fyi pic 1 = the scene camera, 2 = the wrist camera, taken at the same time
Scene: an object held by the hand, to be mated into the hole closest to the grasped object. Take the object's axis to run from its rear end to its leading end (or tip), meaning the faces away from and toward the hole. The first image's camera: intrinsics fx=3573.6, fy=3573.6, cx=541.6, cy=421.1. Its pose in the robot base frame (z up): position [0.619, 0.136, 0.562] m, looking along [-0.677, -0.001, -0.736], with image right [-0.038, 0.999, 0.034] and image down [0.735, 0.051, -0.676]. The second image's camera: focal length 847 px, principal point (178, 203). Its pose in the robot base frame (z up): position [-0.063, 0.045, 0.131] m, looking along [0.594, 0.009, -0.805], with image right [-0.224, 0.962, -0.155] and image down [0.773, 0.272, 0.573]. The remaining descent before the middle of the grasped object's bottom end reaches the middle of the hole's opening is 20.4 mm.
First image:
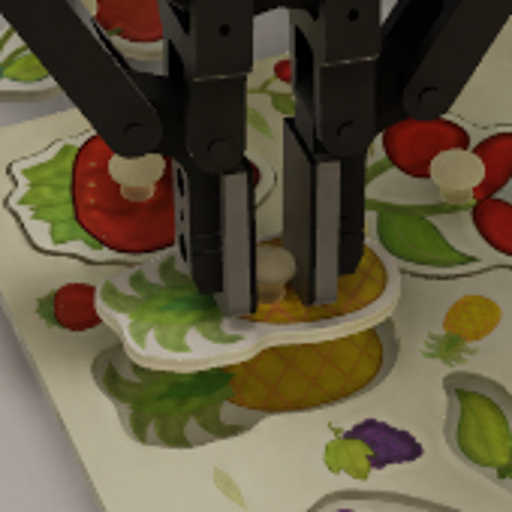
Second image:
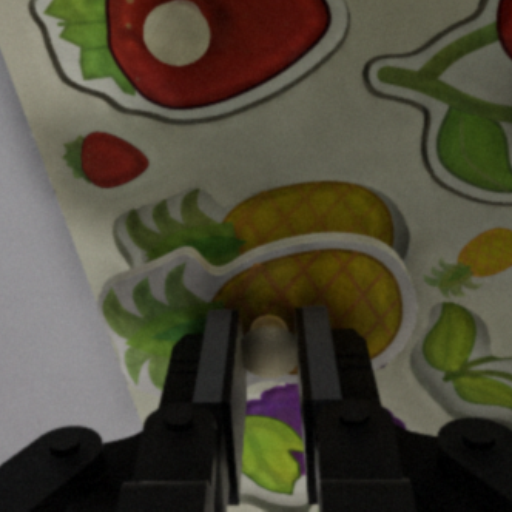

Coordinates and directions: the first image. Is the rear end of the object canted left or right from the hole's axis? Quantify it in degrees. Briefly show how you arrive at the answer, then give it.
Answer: Leading end at (252, 300)
10 mm back along its center line: (253, 264)
If it were straight, that would be at (251, 269)
The difference has a component of 2.4 px right
At about 4.54 px/mm, that's 2.4 / 4.54 = 0.5 mm
Its rear end leans asin(0.5 / 10) = 3° that way, so its leading end points left
So: Right, 3 degrees
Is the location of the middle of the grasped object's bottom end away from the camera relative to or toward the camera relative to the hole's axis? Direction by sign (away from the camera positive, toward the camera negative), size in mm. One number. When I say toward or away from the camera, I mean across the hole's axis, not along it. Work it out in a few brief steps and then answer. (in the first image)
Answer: The first image: leading end at (252, 300), hole at (251, 364)
The second image: leading end at (257, 311), hole at (260, 253)
Let g be the gap along the axis, d the offset away from the first image's camera, and s the offset to the right in the first image
s ≈ 0.8 mm
In the first image it looks 14.2 mm out along the axis: 0.69 g + 0.73 d = 14.2
In the second image it looks 12.6 mm out along the axis: 0.63 g - 0.78 d + 0.05 s = 12.6
Solving: g = 20.3 mm, d = 0.3 mm
So: +0.3
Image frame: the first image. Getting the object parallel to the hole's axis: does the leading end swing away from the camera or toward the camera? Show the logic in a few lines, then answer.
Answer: Leading end at (252, 300)
10 mm back along its center line: (253, 264)
If it were straight, that would be at (251, 269)
The difference has a component of 4.6 px away from the camera
At about 3.2 px/mm, that's 4.6 / 3.2 = 1.4 mm
Its rear end leans asin(1.4 / 10) = 8° that way, so its leading end points toward the camera
So: Away
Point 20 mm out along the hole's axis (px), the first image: (249, 302)
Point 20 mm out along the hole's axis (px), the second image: (253, 310)
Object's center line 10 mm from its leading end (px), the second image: (257, 338)
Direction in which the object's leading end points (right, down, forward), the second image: [0.09, -0.46, 0.88]
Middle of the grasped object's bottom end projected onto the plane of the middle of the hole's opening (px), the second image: (264, 253)
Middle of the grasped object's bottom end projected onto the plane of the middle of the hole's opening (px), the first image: (255, 363)
